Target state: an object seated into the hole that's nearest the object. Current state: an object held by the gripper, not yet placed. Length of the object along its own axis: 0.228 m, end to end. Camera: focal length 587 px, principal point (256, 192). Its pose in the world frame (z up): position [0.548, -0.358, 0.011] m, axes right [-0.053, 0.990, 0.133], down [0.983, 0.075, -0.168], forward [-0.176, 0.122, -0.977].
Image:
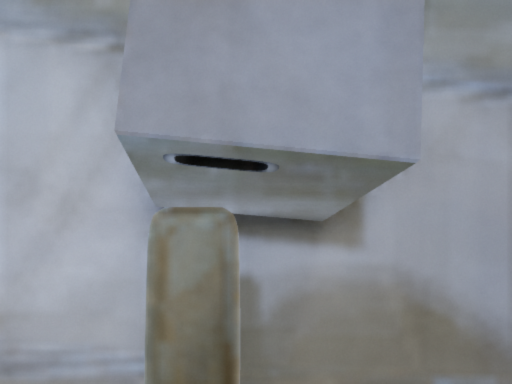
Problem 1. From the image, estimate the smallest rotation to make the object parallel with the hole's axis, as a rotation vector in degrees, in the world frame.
[0, 0, -5]
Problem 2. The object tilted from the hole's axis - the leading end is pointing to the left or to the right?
Left
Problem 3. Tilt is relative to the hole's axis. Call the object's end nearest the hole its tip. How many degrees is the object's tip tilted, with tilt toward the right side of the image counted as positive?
-5°
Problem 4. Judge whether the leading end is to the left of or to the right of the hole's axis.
Left
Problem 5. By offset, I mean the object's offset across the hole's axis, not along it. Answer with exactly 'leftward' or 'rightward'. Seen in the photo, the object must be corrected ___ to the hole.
rightward
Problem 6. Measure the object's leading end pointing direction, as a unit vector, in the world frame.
[-1.00, -0.06, 0.00]
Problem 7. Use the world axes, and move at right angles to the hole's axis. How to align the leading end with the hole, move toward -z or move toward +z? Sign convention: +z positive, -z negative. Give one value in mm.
-10.1
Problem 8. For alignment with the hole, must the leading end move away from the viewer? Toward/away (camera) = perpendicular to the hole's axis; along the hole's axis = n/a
Yes
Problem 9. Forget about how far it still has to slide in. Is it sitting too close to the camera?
Yes
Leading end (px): (194, 207)
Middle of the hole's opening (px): (221, 163)
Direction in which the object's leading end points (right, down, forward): [0.00, -0.98, 0.17]
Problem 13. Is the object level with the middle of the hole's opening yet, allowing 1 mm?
No
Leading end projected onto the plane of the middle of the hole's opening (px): (200, 147)
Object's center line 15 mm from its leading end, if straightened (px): (185, 301)
